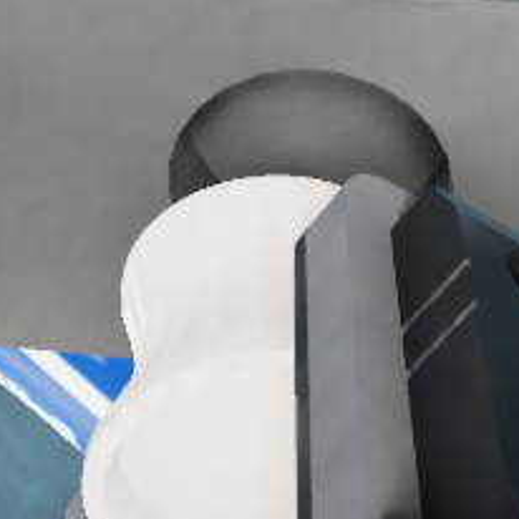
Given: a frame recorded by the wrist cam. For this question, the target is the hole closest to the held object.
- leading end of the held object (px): (270, 288)
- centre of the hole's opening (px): (310, 191)
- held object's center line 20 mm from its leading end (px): (283, 467)
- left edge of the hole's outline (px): (167, 171)
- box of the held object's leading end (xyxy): [122, 175, 416, 387]
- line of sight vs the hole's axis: 37°
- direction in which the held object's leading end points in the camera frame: [-0.10, -0.61, 0.78]
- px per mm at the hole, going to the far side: 8.0
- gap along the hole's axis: 0.0154 m
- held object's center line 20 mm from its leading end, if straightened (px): (244, 457)
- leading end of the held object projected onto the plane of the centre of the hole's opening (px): (286, 187)
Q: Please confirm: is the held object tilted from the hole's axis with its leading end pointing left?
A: yes
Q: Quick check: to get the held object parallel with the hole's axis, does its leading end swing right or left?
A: right
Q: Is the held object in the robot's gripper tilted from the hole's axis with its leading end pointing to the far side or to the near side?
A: near side
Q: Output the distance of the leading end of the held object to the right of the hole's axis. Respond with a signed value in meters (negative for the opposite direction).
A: -0.0024
